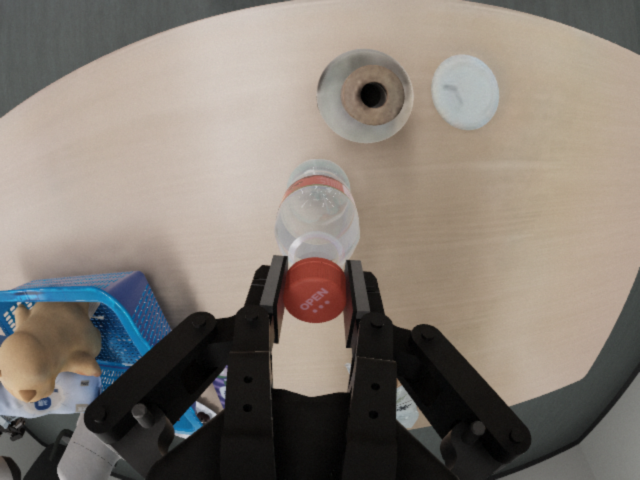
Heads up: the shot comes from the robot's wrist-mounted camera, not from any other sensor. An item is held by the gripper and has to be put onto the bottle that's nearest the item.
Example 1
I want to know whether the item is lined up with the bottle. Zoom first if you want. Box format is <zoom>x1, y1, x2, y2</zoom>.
<zoom>250, 210, 390, 350</zoom>
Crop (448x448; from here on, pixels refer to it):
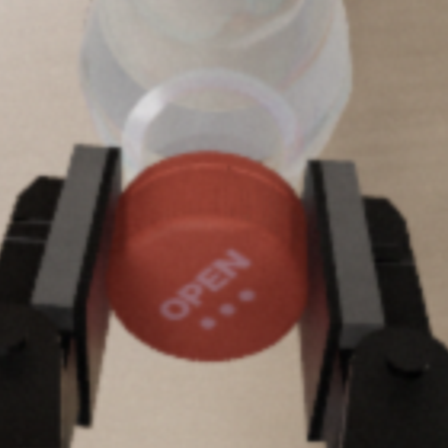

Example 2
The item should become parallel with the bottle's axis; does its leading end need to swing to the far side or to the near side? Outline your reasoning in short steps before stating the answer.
If it were straight, the item would be seen about 34° from end-on
It's seen about 40° from end-on
Its back end leans 40 - 34 = 6° to the far side, so its leading end points to the near side
Answer: Far side

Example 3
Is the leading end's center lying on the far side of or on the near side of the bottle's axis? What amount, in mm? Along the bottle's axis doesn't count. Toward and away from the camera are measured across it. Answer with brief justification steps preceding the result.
Leading end at [210, 229], bottle at [212, 155]
Gap along the axis ≈ 25.4 mm
Pushed straight on, it lands at [212, 145]
Its miss has a component of 9.6 px to the near side
Scale that way ≈ 5.04 px/mm
Offset = 9.6 / 5.04 = 1.9 mm
Answer: Near side, 1.9 mm

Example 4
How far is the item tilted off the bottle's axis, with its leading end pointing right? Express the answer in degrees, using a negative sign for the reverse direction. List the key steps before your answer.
Leading end at [210, 229]
10 mm back along its center line: [207, 274]
If it were straight, that would be at [209, 268]
The difference has a component of 1.1 px left
At about 7.1 px/mm, that's 1.1 / 7.1 = 0.2 mm
Its back end leans asin(0.2 / 10) = 1° that way, so its leading end points right
Answer: +1
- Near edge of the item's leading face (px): [212, 150]
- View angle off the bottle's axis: 30 degrees
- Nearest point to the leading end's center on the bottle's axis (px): [210, 239]
